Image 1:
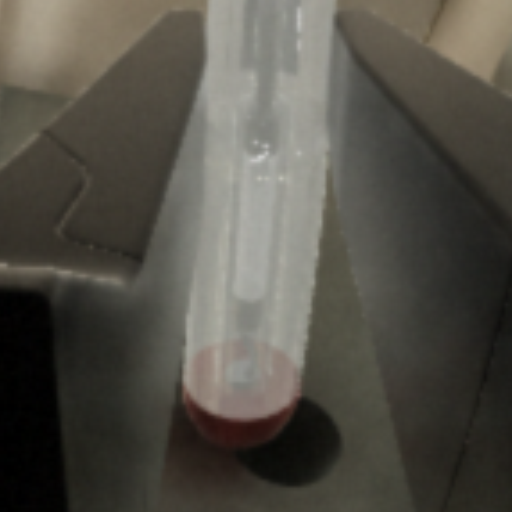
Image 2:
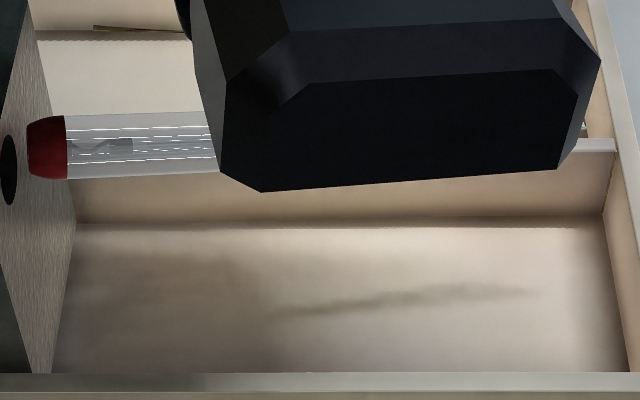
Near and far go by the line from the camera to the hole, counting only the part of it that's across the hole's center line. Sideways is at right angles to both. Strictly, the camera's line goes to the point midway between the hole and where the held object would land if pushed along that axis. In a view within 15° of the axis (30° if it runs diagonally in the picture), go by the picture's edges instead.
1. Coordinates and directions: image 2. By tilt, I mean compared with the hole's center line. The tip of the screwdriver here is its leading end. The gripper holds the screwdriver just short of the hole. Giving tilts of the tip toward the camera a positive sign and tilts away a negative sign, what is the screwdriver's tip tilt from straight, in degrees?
+15°

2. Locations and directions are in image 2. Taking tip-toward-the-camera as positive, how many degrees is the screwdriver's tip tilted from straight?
15 degrees

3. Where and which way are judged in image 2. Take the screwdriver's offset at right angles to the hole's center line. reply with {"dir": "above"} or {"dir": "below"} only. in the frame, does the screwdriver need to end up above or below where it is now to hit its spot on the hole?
{"dir": "below"}

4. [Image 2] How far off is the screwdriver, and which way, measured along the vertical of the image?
4.8 mm toward the top

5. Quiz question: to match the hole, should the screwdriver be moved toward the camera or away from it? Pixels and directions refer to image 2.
Toward it

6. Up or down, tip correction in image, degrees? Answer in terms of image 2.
Up 2°

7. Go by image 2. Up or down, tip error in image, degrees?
Down 2°

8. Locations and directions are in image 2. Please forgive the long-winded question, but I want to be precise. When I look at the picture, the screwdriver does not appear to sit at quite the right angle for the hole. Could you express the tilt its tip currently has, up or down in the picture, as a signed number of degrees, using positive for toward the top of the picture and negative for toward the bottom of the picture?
-2°
